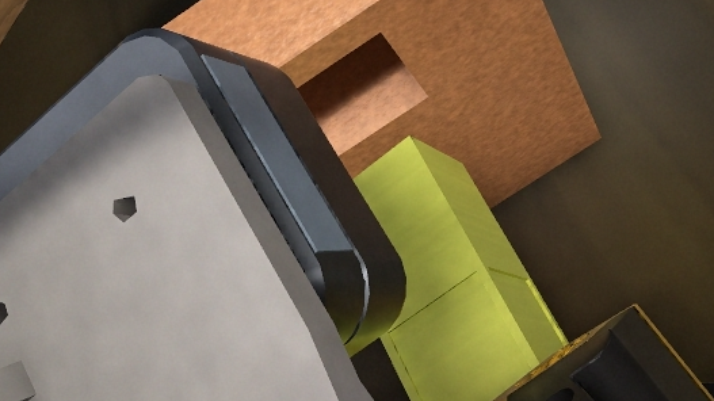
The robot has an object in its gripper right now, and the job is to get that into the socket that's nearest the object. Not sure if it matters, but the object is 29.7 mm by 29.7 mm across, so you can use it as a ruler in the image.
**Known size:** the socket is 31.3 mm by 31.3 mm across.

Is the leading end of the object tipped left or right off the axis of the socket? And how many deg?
0°
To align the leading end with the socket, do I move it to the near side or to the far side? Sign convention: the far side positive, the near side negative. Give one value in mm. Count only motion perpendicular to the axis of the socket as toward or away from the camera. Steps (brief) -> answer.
Leading end at (392, 184), socket at (354, 100)
Gap along the axis ≈ 19.1 mm
Pushed straight in, it lands at (364, 131)
Its miss has a component of 31.9 px to the far side
Scale that way ≈ 2.4 px/mm
Offset = 31.9 / 2.4 = 13.3 mm
Answer: -13.3
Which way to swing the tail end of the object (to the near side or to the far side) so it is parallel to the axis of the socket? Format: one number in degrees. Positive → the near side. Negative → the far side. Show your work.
Leading end at (392, 184)
50 mm back along its center line: (485, 356)
If it were straight, that would be at (480, 349)
The difference has a component of 10.9 px to the far side
At about 1.61 px/mm, that's 10.9 / 1.61 = 6.8 mm
Its tail end leans asin(6.8 / 50) = 8° that way, so its leading end points to the near side
Answer: 8
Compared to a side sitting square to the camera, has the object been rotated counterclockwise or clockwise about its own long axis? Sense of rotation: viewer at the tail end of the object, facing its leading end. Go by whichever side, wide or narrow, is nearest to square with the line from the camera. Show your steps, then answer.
Across its leading end, its midline runs from (348, 217) to (437, 150)
Square to the camera, that would run from (340, 212) to (443, 156)
So it's rolled about 19° counterclockwise
Answer: counterclockwise
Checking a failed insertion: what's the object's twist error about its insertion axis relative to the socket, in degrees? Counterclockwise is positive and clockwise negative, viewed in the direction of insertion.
11°
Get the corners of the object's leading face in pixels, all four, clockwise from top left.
(316, 207), (409, 135), (462, 163), (377, 226)
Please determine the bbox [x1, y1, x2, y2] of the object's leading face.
[316, 135, 462, 226]
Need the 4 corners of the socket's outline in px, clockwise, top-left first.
(272, 104), (380, 32), (428, 96), (331, 160)
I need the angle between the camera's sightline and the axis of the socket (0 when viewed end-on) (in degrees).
51°
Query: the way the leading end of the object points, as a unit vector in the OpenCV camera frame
[-0.45, -0.79, 0.43]
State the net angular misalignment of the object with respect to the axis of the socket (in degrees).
8°
